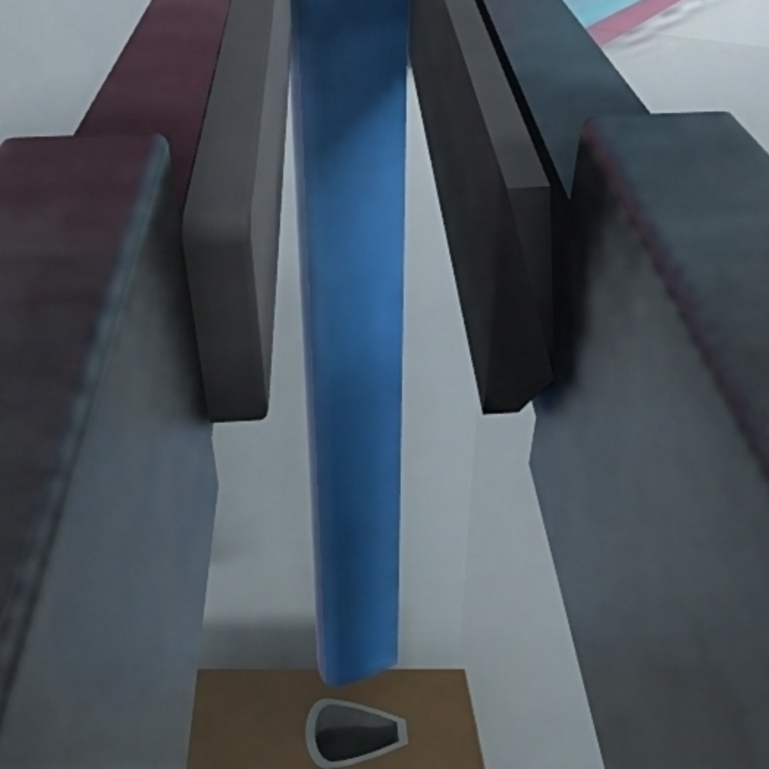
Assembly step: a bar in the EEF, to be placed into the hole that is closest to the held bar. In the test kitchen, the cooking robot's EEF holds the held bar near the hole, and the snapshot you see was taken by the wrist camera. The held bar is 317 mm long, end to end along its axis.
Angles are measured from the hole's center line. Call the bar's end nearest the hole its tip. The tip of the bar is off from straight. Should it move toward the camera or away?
toward
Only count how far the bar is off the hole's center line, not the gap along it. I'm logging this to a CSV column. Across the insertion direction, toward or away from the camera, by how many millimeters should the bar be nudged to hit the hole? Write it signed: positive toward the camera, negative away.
-8.6
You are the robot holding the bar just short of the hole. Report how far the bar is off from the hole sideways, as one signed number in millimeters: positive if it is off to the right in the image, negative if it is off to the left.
-1.2 mm
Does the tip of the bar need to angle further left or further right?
Further left
